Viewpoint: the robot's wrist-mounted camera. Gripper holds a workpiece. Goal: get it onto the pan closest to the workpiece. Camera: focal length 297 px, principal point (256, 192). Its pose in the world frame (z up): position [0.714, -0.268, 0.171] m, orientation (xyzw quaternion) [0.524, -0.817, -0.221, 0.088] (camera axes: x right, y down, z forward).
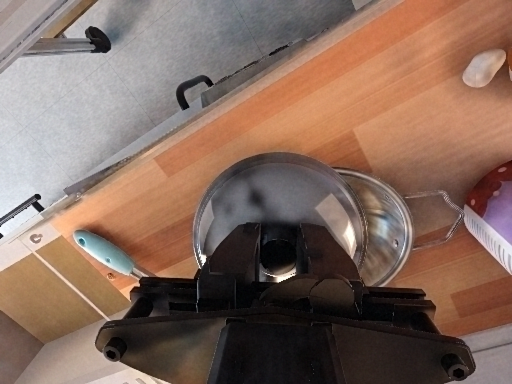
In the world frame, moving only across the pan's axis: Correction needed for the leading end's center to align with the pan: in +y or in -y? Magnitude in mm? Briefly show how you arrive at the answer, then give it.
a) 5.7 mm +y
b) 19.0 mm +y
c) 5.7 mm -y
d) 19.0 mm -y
Move right ≈ 25.1 mm, along [-0.30, -0.95, 0.00]
Move away from the camera ≈ 16.3 mm, along [-0.95, 0.30, 0.00]
y: 25.1 × -0.95 + 16.3 × 0.3 = -19.0 mm
Answer: d
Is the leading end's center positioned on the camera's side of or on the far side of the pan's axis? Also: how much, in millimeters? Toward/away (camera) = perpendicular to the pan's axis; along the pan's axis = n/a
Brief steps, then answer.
Leading end at (278, 239), pan at (325, 245)
Gap along the axis ≈ 13.7 mm
Pushed straight on, it lands at (279, 224)
Its miss has a component of 23.7 px towards the camera
Scale that way ≈ 1.45 px/mm
Offset = 23.7 / 1.45 = 16.3 mm
Answer: Camera's side, 16.3 mm
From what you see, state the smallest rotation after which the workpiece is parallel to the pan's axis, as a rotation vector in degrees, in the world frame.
[-8, -15, 0]
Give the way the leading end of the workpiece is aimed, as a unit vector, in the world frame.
[-0.25, 0.13, -0.96]
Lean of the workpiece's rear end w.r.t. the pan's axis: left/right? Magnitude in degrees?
Right, 3°
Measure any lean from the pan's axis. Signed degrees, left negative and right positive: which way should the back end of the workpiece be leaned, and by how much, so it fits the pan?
-3°
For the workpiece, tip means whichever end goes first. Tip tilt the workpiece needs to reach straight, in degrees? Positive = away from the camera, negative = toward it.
-16°
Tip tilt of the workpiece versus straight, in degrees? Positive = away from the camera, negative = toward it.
+16°
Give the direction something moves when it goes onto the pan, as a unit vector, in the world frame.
[0.00, 0.00, -1.00]
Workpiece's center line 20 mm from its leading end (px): (278, 254)
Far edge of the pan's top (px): (328, 306)
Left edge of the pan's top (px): (242, 250)
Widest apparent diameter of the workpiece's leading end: 174 px
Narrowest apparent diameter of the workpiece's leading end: 165 px
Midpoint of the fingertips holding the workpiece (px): (278, 247)
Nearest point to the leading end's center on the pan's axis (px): (328, 260)
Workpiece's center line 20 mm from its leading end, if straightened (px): (277, 264)
